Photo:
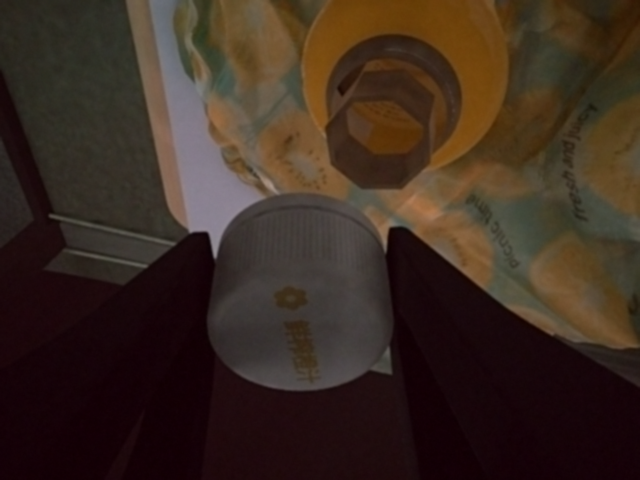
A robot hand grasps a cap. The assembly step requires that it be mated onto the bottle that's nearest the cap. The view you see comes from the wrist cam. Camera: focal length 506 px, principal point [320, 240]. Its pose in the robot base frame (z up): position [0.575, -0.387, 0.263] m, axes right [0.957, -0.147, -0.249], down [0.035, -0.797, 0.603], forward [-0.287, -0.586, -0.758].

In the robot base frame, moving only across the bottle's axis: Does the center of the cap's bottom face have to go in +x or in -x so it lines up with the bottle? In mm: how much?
+x, 8.7 mm
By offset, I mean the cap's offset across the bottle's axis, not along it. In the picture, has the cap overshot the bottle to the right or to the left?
It has overshot to the left.
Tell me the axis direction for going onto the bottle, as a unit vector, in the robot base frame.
[0.00, 0.00, -1.00]
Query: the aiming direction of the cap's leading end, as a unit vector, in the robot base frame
[-0.26, 0.07, -0.96]
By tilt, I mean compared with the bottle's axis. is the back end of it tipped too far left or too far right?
right
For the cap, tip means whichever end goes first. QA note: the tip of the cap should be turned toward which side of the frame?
Right
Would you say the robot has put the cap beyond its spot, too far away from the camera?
Yes
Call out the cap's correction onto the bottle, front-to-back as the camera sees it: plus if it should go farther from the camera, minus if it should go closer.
-8.2 mm
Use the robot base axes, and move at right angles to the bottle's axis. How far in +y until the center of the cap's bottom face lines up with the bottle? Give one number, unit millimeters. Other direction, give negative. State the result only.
4.9
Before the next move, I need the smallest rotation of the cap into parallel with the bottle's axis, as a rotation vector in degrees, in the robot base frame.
[-4, -15, 0]
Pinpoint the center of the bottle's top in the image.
[377, 145]
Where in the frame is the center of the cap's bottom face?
[301, 259]
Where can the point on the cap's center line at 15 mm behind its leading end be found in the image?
[300, 320]
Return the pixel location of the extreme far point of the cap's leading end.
[283, 313]
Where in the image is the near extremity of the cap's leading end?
[325, 193]
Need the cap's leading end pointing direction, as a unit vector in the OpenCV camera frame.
[-0.02, -0.64, 0.77]
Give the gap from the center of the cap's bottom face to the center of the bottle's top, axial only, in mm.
36.6 mm
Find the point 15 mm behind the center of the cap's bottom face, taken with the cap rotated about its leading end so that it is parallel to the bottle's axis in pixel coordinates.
[276, 316]
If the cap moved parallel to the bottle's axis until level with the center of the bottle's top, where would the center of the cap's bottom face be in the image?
[343, 164]
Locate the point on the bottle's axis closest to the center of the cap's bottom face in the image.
[343, 240]
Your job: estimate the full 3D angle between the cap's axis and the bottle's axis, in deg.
15.5°
